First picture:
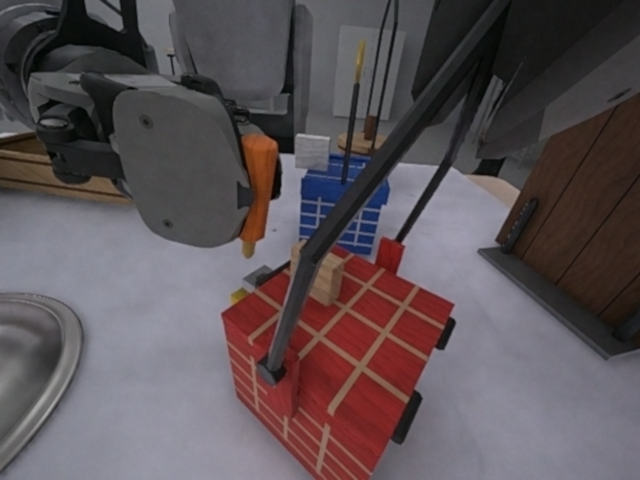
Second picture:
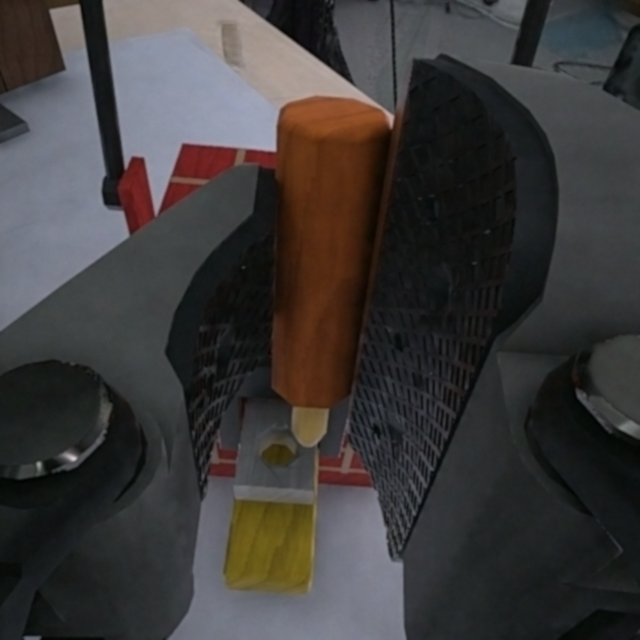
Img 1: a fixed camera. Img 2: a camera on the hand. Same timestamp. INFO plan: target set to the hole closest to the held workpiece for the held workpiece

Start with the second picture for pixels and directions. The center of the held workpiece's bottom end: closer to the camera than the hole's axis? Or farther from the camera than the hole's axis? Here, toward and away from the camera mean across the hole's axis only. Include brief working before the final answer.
The second picture: lower end at (307, 440), hole at (278, 446)
The first picture: lower end at (247, 256), hole at (265, 278)
Let g be the gap along the axis, d the offset away from the second picture's camera, and s the offset to the right in the second picture
s ≈ 5.7 mm
In the second picture it looks 1.2 mm out along the axis: 0.45 g + 0.89 d - 0.05 s = 1.2
In the first picture it looks 11.2 mm out along the axis: 0.74 g - 0.5 d - 0.44 s = 11.2
Solving: g = 14.6 mm, d = -5.7 mm
So: closer

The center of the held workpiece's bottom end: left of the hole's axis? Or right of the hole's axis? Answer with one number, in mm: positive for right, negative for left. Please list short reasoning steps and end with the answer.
Lower end at (307, 440), hole at (278, 446)
Gap along the axis ≈ 14.6 mm
Pushed straight in, it lands at (303, 474)
Its miss has a component of 27.7 px right
Scale that way ≈ 4.9 px/mm
Offset = 27.7 / 4.9 = 5.7 mm
So: 5.7

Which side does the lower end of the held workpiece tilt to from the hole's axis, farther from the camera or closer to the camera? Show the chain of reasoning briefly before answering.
Lower end at (307, 440)
50 mm back along its center line: (329, 185)
If it were straight, that would be at (333, 232)
The difference has a component of 52.9 px farther from the camera
At about 5.44 px/mm, that's 52.9 / 5.44 = 9.7 mm
Its upper end leans asin(9.7 / 50) = 11° that way, so its lower end points closer to the camera
So: closer
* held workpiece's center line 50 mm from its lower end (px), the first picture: (257, 164)
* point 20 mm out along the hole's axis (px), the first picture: (263, 247)
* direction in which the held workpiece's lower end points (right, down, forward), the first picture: [-0.24, 0.74, 0.63]
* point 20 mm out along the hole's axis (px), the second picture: (279, 395)
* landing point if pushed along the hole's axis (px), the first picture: (249, 279)

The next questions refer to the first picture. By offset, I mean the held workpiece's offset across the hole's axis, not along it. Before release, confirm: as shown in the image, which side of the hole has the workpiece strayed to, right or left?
Left

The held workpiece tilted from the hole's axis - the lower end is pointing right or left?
left

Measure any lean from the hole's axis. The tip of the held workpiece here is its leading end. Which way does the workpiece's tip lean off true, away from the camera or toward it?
Away
